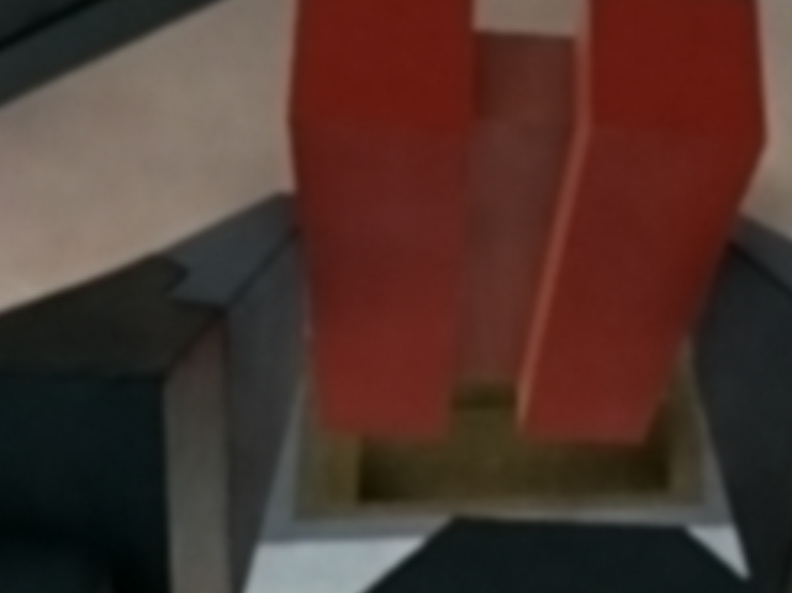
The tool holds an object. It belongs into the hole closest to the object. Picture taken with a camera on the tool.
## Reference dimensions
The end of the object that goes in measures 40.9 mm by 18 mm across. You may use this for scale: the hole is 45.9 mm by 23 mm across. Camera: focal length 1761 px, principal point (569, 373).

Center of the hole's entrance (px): (498, 420)
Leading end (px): (482, 376)
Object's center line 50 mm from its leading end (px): (517, 149)
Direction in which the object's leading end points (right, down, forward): [-0.11, 0.46, 0.88]
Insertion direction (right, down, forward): [0.08, 0.47, 0.88]
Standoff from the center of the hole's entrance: 17.2 mm
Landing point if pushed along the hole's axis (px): (499, 435)
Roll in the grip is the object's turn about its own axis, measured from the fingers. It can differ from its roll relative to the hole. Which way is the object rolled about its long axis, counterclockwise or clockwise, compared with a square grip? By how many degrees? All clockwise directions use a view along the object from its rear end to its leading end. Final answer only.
0 deg
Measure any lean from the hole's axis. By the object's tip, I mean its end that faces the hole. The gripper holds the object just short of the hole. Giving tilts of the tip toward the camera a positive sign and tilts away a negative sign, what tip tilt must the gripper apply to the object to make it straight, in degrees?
+3°
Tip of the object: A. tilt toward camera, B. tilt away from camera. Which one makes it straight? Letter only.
A
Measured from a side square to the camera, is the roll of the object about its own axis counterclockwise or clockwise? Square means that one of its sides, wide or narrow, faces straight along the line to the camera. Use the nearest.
Counterclockwise
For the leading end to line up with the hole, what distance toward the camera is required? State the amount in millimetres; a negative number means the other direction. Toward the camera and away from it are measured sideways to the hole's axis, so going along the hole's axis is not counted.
-2.3
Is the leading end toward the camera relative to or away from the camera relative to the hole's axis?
Toward
